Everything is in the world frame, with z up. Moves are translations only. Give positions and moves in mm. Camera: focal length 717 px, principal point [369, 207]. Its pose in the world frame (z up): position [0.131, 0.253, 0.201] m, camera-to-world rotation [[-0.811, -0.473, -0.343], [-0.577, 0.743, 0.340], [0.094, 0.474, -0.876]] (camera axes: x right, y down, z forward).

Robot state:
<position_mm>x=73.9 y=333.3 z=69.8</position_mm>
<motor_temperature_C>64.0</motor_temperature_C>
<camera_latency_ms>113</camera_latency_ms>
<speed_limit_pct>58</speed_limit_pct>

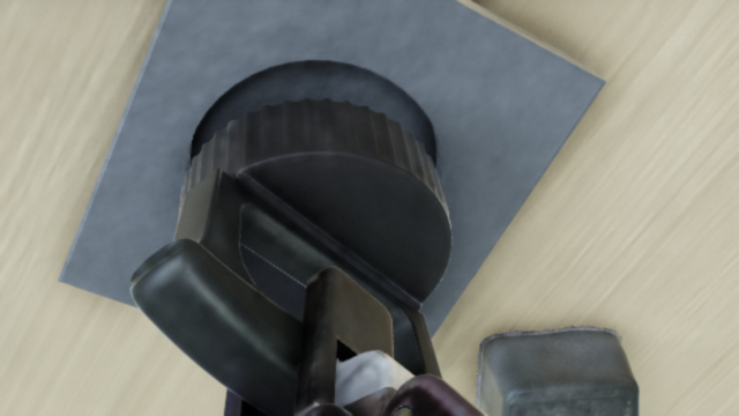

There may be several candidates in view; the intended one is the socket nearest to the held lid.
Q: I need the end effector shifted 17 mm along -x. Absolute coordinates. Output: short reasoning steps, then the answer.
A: Now at x=73.9 y=333.3 z=69.8
Move by x=-17.0 y=0.0 z=0.0
x: 73.9 - 17.0 = 56.9
y: 333.3 + 0.0 = 333.3
z: 69.8 + 0.0 = 69.8
Final answer: x=56.9 y=333.3 z=69.8
